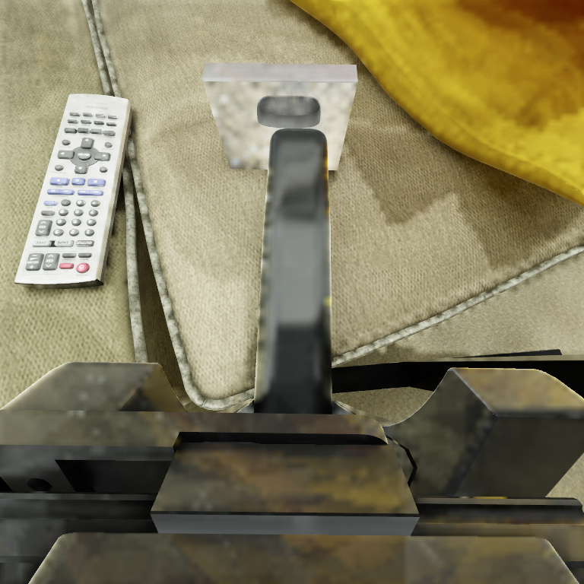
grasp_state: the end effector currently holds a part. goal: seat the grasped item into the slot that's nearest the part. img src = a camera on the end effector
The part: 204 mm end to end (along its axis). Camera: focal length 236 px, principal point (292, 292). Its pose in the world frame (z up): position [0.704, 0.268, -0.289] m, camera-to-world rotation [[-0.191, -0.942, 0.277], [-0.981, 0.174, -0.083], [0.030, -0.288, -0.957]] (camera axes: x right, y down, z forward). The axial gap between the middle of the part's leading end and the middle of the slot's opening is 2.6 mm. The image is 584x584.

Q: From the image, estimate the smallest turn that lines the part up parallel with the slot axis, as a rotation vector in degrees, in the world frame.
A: [2, 8, 0]
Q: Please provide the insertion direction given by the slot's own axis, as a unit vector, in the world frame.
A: [0.98, -0.21, 0.00]
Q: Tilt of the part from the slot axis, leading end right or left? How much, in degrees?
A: 0°
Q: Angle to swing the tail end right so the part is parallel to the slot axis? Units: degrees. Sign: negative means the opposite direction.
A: 0
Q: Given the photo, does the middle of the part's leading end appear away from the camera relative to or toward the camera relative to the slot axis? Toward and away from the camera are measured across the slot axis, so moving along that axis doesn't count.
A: Away
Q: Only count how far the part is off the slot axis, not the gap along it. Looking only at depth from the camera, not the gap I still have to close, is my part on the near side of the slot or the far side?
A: It's on the far side.
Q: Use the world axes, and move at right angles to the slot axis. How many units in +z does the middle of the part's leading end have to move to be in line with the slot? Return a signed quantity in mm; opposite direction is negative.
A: +15
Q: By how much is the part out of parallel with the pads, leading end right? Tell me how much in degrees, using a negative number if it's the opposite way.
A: 0
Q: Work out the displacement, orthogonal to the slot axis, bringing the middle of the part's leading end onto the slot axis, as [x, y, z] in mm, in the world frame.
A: [1.6, 7.6, 14.7]
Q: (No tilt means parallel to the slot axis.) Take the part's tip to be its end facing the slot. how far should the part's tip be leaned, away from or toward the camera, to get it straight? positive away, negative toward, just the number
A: +8°
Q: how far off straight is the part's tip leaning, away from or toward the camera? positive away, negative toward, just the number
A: -8°
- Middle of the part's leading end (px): (298, 136)
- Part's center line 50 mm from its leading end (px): (297, 198)
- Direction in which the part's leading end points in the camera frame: [0.02, -0.99, 0.15]
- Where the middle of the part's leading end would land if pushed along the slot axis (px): (298, 133)
